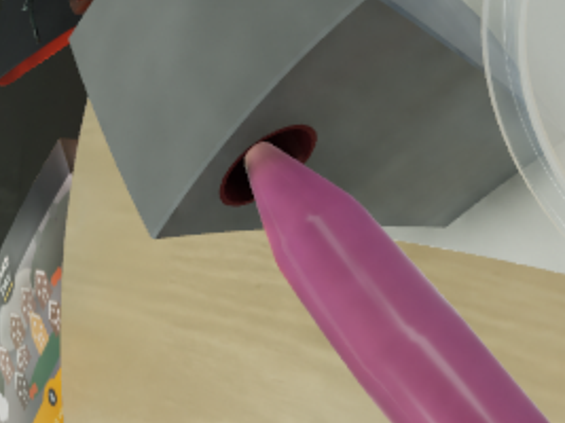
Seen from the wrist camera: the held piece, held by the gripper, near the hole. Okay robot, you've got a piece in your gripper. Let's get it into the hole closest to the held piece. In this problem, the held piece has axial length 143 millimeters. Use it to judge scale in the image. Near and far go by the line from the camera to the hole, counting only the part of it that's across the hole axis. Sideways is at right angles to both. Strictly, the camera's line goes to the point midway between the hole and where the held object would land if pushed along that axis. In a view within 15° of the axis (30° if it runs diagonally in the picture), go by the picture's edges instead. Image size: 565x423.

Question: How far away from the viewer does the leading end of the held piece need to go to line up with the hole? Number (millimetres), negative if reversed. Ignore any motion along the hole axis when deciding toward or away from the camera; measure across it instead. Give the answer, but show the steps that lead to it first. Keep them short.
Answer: Leading end at [254, 150], hole at [268, 166]
Gap along the axis ≈ 2.7 mm
Pushed straight in, it lands at [244, 133]
Its miss has a component of 40.6 px toward the viewer
Scale that way ≈ 4.31 px/mm
Offset = 40.6 / 4.31 = 9.4 mm
=> 9.4
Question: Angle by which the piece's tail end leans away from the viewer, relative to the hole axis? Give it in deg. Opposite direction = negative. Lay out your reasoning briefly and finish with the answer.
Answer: If it were straight, the piece would be seen about 59° from end-on
It's seen about 52° from end-on
Its tail end leans 59 - 52 = 7° toward the viewer, so its leading end points away from the viewer
=> -7
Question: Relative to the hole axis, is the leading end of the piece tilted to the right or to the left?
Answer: left
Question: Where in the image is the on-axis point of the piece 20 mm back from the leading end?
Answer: [356, 285]
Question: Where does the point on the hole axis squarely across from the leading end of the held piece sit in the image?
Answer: [277, 182]
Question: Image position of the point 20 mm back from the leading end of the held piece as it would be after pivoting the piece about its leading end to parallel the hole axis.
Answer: [347, 301]
